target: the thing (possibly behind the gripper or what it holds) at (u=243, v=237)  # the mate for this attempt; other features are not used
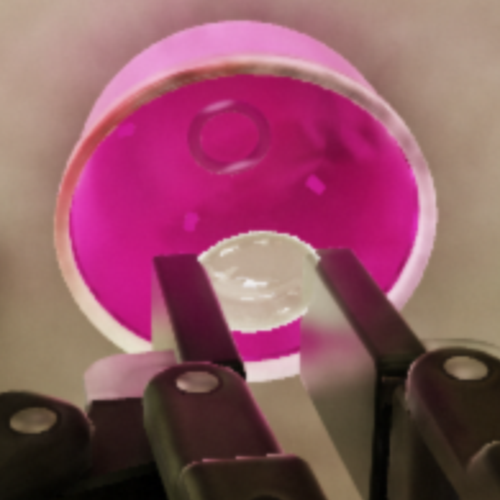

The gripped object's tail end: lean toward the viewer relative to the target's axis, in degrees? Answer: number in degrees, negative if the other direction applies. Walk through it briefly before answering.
Leading end at [252, 265]
10 mm back along its center line: [263, 321]
If it were straight, that would be at [258, 306]
The difference has a component of 18.1 px away from the viewer
At about 5.75 px/mm, that's 18.1 / 5.75 = 3.1 mm
Its tail end leans asin(3.1 / 10) = 18° that way, so its leading end points toward the viewer
So: -18
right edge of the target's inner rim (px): [424, 211]
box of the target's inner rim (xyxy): [67, 76, 424, 374]
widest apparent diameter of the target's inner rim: 357 px
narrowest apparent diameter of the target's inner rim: 297 px
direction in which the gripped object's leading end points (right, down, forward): [-0.06, -0.74, 0.67]
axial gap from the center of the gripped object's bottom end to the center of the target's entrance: 8.1 mm
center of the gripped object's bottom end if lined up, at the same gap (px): [248, 267]
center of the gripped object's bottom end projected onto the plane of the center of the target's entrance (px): [247, 235]
